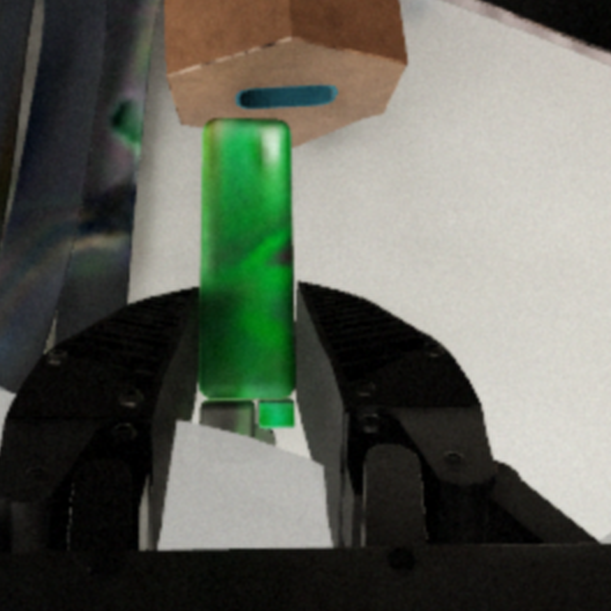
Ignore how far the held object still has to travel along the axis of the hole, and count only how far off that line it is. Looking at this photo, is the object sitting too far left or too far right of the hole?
It's sitting too far left.
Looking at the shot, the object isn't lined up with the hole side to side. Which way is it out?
Left
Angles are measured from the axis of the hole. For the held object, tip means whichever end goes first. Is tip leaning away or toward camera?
toward
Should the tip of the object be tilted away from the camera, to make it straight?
Yes
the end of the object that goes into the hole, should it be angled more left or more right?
left
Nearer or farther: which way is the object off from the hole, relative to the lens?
Nearer
